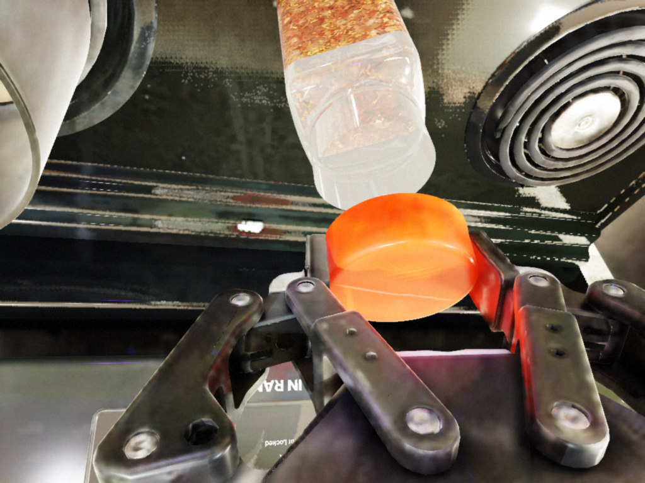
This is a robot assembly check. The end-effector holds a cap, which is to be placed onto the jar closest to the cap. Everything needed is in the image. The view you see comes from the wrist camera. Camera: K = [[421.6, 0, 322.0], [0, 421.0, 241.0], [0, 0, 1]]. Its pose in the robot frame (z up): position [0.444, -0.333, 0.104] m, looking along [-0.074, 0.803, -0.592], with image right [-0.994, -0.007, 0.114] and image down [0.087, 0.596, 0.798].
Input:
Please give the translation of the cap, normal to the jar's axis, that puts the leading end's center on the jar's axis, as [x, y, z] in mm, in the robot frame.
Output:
[3.5, -11.5, 0.0]

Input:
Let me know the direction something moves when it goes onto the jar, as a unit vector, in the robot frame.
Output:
[0.00, 0.00, -1.00]

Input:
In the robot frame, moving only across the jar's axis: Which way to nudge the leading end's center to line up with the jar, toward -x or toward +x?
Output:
+x

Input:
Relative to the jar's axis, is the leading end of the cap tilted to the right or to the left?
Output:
Right

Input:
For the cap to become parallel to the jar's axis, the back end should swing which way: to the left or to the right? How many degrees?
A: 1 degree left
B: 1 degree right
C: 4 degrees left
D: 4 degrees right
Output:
D

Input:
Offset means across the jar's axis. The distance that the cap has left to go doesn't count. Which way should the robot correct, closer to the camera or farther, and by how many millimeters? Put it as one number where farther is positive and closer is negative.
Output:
-12.0 mm

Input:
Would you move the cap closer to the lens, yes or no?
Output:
Yes

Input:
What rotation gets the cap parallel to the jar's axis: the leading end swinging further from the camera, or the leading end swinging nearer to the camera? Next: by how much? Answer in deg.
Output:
Nearer, 2 degrees

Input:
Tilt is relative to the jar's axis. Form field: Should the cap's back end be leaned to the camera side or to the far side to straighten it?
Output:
The back end should be leaned 2° to the far side.

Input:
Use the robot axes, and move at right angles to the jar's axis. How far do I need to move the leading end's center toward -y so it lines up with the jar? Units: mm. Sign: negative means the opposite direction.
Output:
11.5

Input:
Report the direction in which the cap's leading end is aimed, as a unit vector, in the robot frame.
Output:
[-0.08, 0.01, -1.00]

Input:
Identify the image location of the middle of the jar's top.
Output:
[374, 172]

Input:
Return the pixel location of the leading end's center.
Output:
[393, 240]

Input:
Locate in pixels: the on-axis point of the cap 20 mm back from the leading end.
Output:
[400, 284]

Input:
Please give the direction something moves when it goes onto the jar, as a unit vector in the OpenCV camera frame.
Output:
[-0.11, -0.80, 0.59]

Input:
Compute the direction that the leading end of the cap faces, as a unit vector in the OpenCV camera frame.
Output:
[-0.03, -0.79, 0.61]

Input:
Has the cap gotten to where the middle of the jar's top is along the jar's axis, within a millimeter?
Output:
No

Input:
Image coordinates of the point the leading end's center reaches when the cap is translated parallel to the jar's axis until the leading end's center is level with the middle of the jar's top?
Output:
[380, 190]

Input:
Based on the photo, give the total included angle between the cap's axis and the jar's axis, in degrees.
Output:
5 degrees
